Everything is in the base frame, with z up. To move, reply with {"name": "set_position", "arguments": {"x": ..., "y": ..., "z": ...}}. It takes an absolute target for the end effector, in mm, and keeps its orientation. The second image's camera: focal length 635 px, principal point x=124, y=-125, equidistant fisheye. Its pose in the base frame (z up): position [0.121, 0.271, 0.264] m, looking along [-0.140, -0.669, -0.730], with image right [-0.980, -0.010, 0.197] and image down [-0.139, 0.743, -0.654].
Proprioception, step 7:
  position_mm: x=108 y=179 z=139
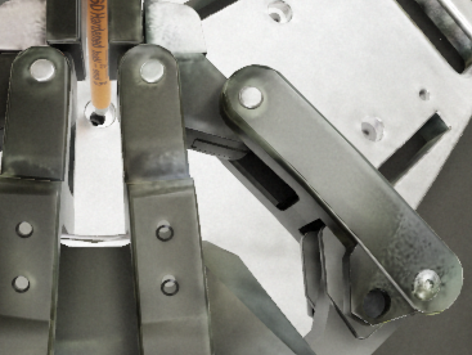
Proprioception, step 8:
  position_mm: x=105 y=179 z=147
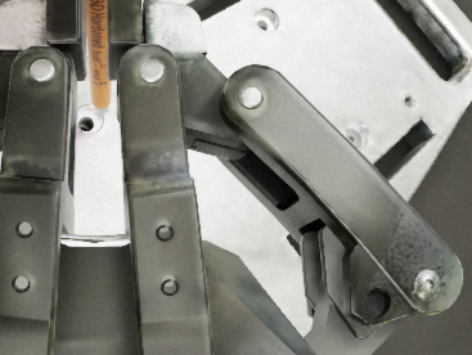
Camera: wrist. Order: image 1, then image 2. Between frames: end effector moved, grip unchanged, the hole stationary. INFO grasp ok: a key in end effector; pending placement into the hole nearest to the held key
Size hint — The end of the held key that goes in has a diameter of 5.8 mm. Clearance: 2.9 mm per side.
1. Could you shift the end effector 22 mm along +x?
{"name": "set_position", "arguments": {"x": 127, "y": 179, "z": 147}}
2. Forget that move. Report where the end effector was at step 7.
x=108 y=179 z=139
